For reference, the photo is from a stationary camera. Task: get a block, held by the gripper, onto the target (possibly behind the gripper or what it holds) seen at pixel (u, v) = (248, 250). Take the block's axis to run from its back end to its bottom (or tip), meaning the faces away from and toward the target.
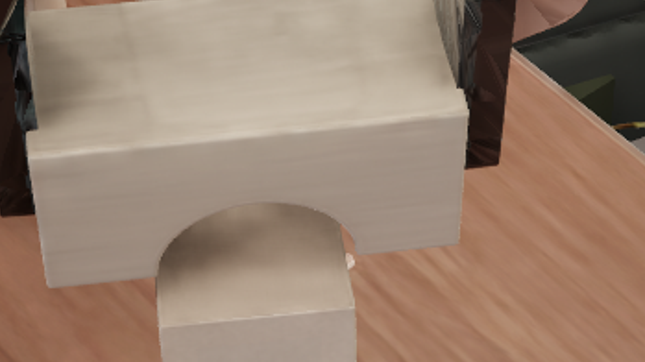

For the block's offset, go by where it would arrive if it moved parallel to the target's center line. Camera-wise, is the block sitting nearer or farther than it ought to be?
farther

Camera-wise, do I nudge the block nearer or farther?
nearer

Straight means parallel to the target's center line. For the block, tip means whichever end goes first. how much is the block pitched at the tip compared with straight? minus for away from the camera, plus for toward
-9°

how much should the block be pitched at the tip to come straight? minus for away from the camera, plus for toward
+9°
